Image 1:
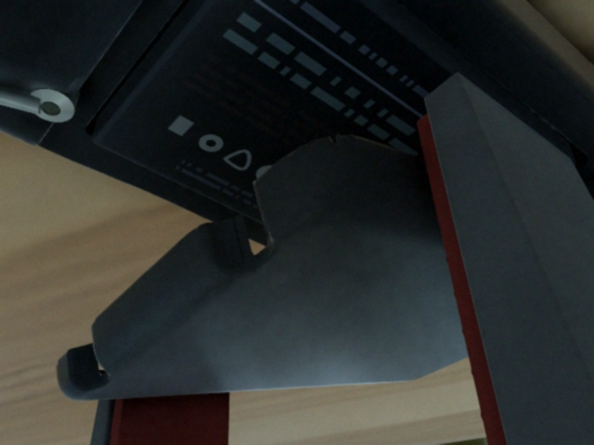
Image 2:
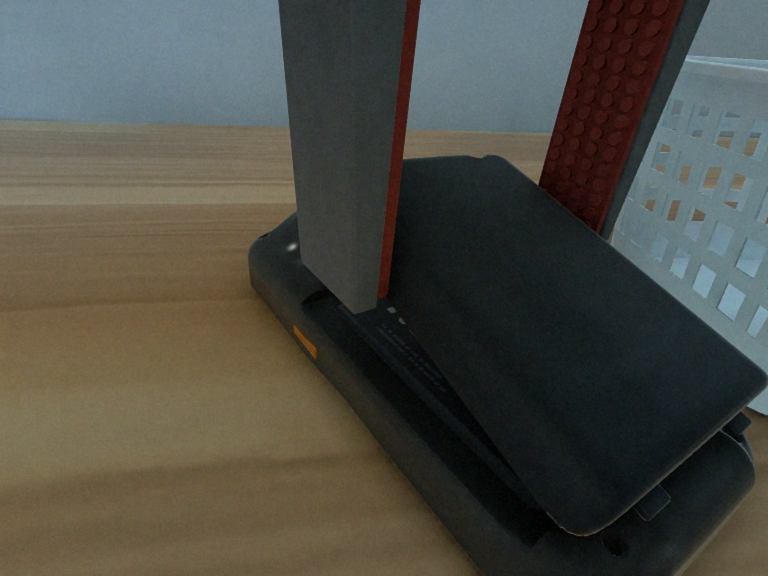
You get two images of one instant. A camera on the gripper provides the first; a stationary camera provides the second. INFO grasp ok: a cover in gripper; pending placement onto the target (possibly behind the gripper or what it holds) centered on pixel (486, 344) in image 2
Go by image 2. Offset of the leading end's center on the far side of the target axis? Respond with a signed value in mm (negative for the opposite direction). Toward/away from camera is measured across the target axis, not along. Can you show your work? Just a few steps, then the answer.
Image 2: leading end at (524, 287), target at (486, 344)
Image 1: leading end at (373, 297), target at (340, 155)
Let g be the gap along the axis, d the offset away from image 2's camera, and s the offset to the right in image 2
s ≈ 5.7 mm
In image 2 it looks 14.2 mm out along the axis: 0.81 g + 0.58 d - 0.02 s = 14.2
In image 1 it looks 24.6 mm out along the axis: 0.73 g - 0.67 d + 0.11 s = 24.6
Solving: g = 24.3 mm, d = -9.3 mm
So: -9.3

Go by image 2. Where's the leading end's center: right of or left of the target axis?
right

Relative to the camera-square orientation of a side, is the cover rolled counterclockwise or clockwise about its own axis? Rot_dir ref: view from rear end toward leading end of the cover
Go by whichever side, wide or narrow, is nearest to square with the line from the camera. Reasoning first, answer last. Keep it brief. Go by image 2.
Across its leading end, its midline runs from (414, 175) to (703, 468)
Square to the camera, that would run from (363, 190) to (727, 408)
So it's rolled about 25° clockwise
So: clockwise

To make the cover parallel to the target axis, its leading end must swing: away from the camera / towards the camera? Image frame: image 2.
towards

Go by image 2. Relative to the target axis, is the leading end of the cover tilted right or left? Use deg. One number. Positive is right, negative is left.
-15
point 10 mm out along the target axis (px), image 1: (343, 197)
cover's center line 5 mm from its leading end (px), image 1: (382, 324)
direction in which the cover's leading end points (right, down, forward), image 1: [-0.26, -0.86, 0.45]
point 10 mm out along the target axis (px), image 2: (493, 313)
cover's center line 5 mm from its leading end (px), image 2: (535, 271)
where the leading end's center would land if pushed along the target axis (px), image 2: (503, 371)
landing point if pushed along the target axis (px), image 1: (363, 189)

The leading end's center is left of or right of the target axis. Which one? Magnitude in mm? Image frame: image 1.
right, 3.9 mm

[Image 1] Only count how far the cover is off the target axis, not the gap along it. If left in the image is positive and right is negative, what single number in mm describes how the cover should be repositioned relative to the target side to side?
+3.9 mm
